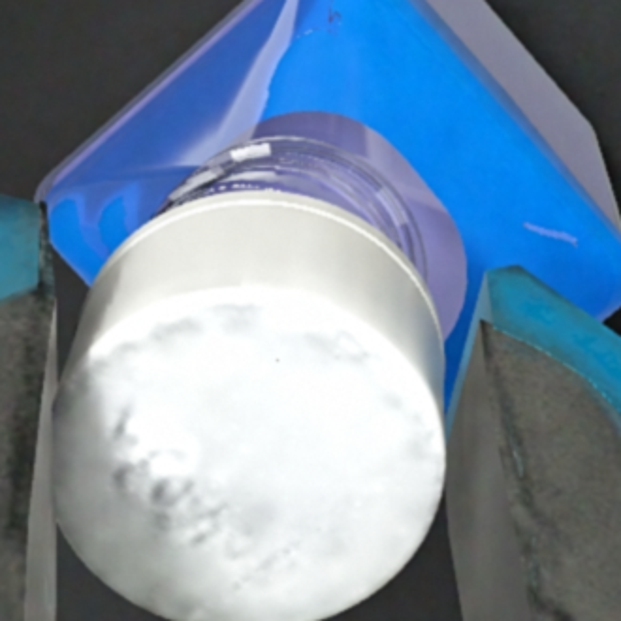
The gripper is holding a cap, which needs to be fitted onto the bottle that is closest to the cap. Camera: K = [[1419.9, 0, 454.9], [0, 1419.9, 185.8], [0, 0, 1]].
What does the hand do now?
Swing the cap's back end 6 deg left and 11 deg up in the image, pivoting on its leading end. Move the cap 4 mm left. Then slide it straight on.
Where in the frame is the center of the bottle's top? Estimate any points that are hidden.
(253, 313)
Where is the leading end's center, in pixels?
(261, 358)
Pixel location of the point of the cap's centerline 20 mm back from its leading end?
(247, 455)
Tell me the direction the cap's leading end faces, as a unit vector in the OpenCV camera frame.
[-0.05, -0.36, 0.93]
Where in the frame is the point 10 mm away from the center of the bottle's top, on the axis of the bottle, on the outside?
(237, 336)
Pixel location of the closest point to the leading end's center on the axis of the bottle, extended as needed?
(224, 354)
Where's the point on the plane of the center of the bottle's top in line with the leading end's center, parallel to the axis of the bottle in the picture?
(287, 317)
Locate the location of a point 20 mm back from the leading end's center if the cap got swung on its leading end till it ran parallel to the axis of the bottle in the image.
(223, 420)
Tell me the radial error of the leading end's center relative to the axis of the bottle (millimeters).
4 mm
